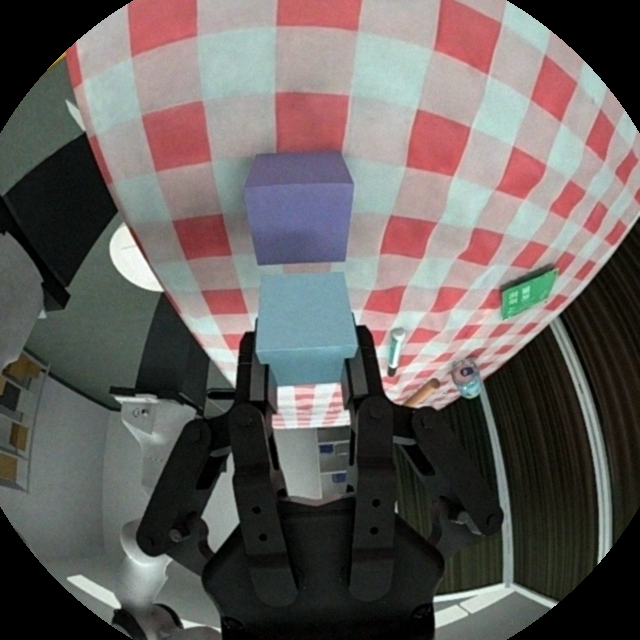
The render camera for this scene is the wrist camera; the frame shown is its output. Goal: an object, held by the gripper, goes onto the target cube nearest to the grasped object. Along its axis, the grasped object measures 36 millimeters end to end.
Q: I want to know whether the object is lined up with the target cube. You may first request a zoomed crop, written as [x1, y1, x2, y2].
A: [170, 130, 470, 430]
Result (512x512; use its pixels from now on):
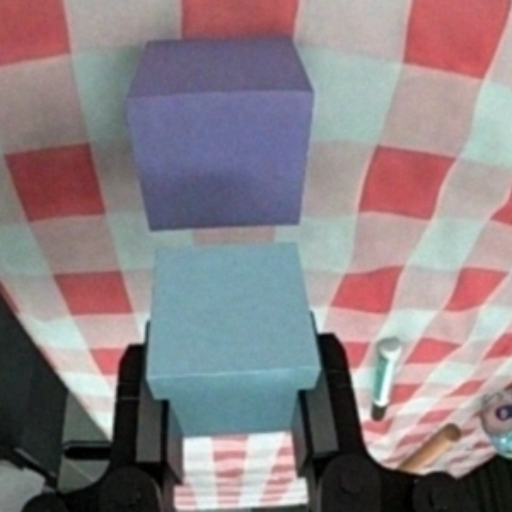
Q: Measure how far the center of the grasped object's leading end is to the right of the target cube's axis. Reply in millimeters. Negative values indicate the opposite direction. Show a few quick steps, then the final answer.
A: Leading end at (228, 289), target cube at (221, 168)
Gap along the axis ≈ 31.8 mm
Pushed straight on, it lands at (224, 212)
Its miss has a component of 1.4 px to the right
Scale that way ≈ 3.25 px/mm
Offset = 1.4 / 3.25 = 0.4 mm
Answer: 0.4
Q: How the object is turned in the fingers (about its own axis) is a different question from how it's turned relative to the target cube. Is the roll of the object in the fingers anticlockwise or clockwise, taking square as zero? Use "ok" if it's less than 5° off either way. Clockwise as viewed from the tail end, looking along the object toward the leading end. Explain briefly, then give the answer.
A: Across its leading end, its midline runs from (165, 292) to (290, 286)
Square in the fingers, that would run from (165, 293) to (290, 285)
So it's rolled about 1° clockwise
Answer: ok
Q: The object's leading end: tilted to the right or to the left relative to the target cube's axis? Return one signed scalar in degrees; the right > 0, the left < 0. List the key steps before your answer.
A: Leading end at (228, 289)
30 mm back along its center line: (234, 387)
If it were straight, that would be at (233, 388)
The difference has a component of 1.2 px to the right
At about 4.21 px/mm, that's 1.2 / 4.21 = 0.3 mm
Its tail end leans asin(0.3 / 30) = 1° that way, so its leading end points to the left
Answer: -1
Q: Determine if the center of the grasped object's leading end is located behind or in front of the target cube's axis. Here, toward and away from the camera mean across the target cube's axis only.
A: Behind
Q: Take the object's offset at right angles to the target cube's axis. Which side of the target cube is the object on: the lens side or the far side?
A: the far side
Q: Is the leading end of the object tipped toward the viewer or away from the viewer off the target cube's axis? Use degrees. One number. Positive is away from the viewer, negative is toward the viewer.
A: 1
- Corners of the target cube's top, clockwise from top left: (122, 99), (316, 91), (299, 226), (149, 233)
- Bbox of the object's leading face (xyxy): [155, 241, 297, 328]
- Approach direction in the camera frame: [-0.07, -0.83, 0.55]
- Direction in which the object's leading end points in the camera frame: [-0.08, -0.82, 0.56]
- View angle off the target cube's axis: 36°
